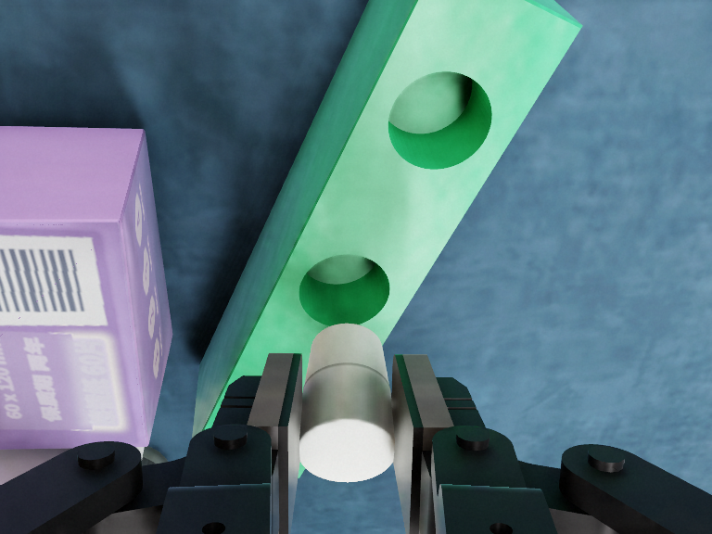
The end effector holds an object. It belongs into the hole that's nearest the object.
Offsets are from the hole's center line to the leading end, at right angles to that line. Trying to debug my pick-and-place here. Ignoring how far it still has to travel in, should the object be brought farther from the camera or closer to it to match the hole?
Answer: Closer
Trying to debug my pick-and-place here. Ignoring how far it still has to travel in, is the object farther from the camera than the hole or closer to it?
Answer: Farther
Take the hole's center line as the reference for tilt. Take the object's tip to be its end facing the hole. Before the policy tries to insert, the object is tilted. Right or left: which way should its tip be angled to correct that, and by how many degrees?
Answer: Left, 5.4 degrees
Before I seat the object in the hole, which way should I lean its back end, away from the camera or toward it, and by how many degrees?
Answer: Toward the camera, by 2.3 degrees.
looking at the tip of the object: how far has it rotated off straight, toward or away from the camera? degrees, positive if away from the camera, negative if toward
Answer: -2.3°
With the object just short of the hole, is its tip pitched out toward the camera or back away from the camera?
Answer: Out toward the camera
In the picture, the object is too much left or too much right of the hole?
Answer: Too much left
